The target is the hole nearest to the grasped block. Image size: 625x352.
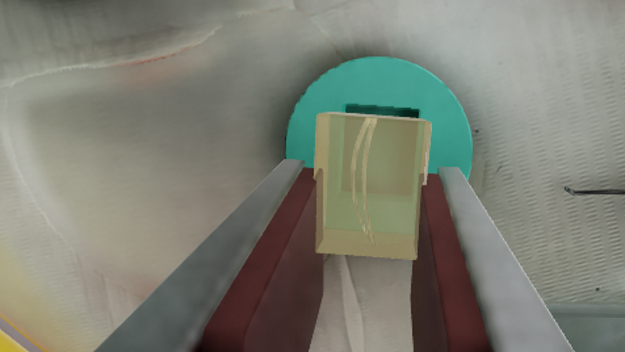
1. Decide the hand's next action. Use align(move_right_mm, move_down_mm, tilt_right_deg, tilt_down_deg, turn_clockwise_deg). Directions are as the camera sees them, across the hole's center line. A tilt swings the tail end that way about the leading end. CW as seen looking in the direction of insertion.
align(-0.1, 0.2, 0, 1, 0)
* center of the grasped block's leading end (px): (373, 174)
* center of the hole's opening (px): (378, 154)
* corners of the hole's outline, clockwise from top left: (342, 103), (421, 109), (413, 203), (337, 197)
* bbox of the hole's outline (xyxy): [337, 103, 421, 203]
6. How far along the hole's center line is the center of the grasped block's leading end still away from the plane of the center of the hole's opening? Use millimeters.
Hard to tell from nearly end-on: probably 25 to 37 mm. A side view would settle it.
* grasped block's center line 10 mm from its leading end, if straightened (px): (370, 185)
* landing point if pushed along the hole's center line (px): (378, 153)
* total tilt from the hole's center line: 1°
